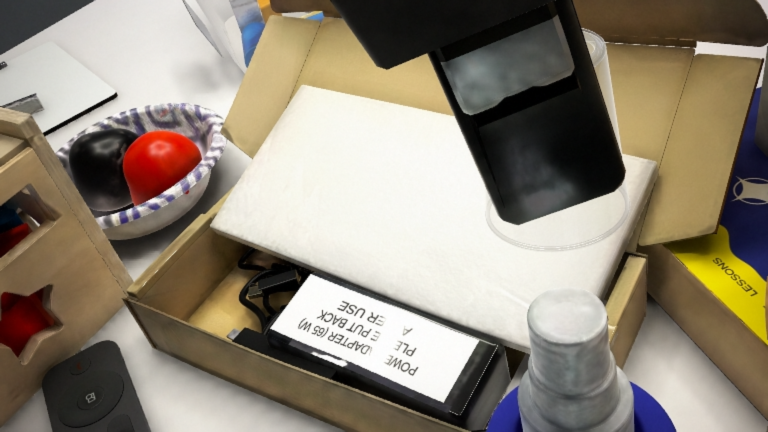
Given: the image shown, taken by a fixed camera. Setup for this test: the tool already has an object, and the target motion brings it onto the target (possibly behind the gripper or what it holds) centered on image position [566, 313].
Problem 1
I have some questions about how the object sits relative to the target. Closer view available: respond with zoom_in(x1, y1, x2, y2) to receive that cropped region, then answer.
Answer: zoom_in(410, 122, 720, 432)
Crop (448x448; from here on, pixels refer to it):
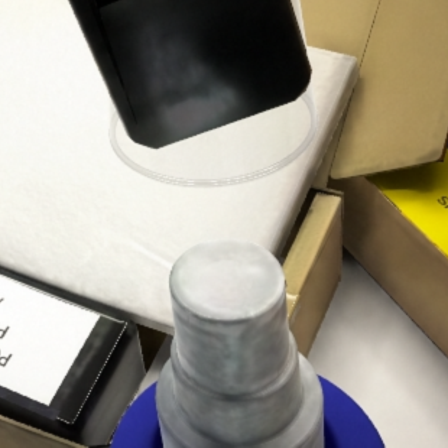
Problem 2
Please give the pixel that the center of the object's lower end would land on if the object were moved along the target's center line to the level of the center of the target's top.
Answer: (225, 285)
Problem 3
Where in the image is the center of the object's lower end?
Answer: (211, 125)
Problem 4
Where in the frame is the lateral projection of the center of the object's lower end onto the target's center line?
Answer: (211, 117)
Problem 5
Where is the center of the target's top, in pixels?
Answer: (225, 277)
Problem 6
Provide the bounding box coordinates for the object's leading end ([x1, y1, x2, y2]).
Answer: [109, 70, 318, 188]
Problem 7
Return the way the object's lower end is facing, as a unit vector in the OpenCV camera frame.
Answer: [0.20, 0.81, 0.55]
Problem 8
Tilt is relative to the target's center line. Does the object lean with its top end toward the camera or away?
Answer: away
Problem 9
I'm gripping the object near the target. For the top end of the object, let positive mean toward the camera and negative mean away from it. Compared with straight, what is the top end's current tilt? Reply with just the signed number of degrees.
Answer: -6
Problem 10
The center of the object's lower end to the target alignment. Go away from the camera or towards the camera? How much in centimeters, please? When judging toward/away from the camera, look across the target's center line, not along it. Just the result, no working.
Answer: Away, 0.17 cm
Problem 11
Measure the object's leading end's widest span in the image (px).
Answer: 210 px
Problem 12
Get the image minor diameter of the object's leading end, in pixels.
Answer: 117 px
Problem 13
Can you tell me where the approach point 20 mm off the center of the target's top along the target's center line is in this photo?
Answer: (217, 185)
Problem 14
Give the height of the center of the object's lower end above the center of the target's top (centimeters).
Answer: 3.29 cm
